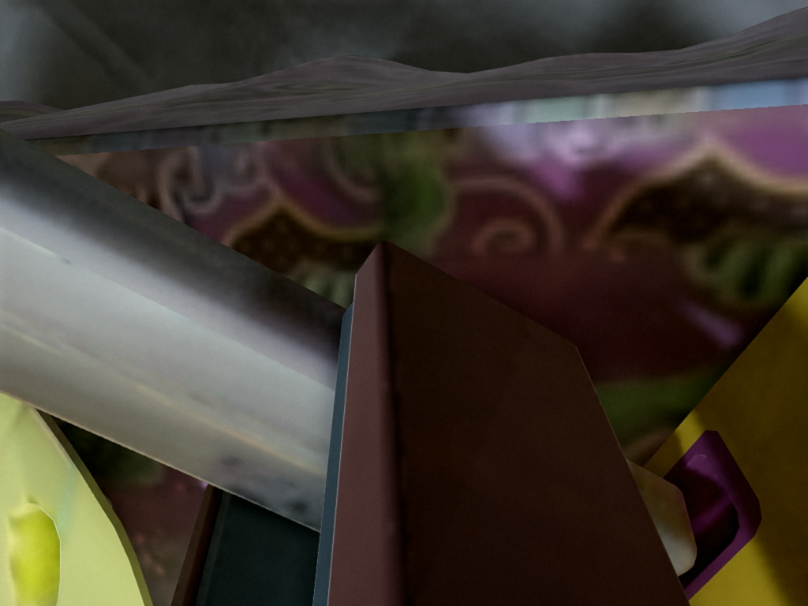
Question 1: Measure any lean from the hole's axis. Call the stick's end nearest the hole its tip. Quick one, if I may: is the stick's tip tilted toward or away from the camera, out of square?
Away
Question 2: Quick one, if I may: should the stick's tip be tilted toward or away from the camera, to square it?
Toward
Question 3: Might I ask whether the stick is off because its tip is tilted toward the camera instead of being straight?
No
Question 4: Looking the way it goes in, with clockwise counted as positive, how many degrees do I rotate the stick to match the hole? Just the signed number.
-9
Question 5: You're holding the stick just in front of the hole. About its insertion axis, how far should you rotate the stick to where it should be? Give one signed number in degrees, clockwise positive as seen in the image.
-9°
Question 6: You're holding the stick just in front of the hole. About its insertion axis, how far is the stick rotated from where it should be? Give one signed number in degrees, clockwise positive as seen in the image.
+9°
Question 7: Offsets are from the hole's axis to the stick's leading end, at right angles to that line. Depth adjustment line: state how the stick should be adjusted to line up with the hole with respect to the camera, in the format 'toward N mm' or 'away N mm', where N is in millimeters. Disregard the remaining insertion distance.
toward 2 mm
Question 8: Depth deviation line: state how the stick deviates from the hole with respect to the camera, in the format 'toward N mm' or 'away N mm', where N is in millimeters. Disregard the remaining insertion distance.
away 2 mm
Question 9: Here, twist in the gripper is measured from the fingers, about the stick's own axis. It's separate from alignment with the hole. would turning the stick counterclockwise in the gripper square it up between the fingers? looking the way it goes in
yes
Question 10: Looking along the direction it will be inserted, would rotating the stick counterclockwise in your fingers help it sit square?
Yes
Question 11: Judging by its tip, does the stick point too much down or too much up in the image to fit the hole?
down
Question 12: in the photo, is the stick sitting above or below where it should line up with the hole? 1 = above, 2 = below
2
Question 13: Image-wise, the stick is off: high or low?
Low
